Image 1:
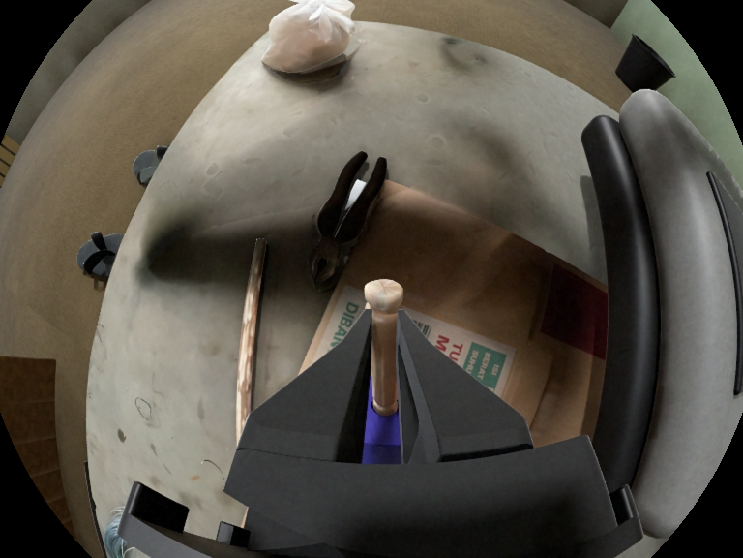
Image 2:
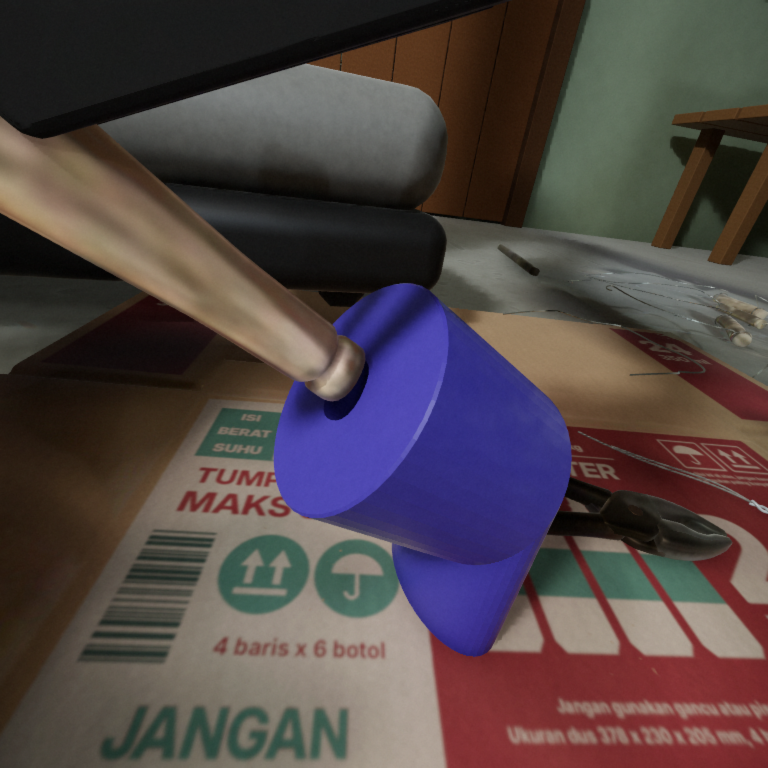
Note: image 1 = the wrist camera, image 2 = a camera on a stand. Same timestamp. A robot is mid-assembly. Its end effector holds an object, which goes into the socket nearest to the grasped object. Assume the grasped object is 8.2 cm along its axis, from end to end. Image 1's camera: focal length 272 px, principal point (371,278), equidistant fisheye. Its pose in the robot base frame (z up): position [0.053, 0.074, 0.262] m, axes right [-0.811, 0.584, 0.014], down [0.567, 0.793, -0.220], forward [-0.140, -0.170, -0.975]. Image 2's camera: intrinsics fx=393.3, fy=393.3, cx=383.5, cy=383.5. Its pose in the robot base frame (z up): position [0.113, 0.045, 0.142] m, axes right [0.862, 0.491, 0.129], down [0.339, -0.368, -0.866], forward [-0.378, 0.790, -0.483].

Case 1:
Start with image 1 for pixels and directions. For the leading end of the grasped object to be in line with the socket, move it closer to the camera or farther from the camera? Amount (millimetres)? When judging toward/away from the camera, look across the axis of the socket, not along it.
3 mm farther
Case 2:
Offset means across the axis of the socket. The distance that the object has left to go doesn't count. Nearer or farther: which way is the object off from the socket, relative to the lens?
Nearer
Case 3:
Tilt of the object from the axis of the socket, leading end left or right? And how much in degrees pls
6 degrees right
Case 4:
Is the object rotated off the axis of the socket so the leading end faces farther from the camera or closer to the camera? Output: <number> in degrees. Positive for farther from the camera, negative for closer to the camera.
6
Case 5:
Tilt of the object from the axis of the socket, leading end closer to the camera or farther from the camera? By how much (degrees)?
6 degrees farther
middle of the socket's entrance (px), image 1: (384,406)
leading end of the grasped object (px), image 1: (385,406)
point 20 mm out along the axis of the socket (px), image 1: (387,383)
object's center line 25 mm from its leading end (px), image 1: (384,379)
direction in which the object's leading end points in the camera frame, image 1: [0.04, 0.89, 0.45]
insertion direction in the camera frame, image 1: [-0.08, 0.93, 0.36]
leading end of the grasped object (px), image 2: (342,373)
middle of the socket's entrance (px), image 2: (345,388)
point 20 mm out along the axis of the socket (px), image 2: (273,347)
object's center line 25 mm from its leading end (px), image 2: (255,312)
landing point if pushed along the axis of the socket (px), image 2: (352,379)
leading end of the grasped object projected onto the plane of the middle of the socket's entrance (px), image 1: (384,409)
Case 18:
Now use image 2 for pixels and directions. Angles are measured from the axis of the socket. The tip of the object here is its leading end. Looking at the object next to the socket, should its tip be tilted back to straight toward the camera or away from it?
Its tip should be tilted back toward the camera.
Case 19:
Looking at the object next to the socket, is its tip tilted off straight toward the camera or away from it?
Its tip is tilted off away from the camera.
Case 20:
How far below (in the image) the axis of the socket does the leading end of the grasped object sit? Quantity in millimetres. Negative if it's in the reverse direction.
-3
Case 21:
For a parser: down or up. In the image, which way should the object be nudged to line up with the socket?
down
